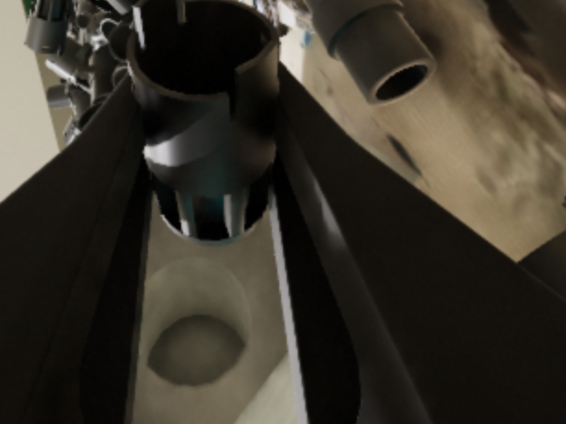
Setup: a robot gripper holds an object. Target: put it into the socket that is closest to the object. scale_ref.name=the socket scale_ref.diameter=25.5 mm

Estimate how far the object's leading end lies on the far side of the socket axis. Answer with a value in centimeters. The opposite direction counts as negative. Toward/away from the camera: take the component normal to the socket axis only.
0.5

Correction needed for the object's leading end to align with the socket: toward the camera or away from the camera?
Toward

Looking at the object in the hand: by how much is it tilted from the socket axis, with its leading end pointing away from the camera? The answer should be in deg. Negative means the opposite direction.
0

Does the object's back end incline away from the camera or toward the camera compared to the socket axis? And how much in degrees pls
0°

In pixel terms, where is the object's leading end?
[212, 193]

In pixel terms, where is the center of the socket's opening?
[191, 316]

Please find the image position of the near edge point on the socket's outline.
[197, 386]

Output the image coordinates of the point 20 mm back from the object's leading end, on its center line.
[208, 122]

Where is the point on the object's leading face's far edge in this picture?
[207, 148]

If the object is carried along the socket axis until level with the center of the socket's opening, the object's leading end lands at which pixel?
[219, 287]
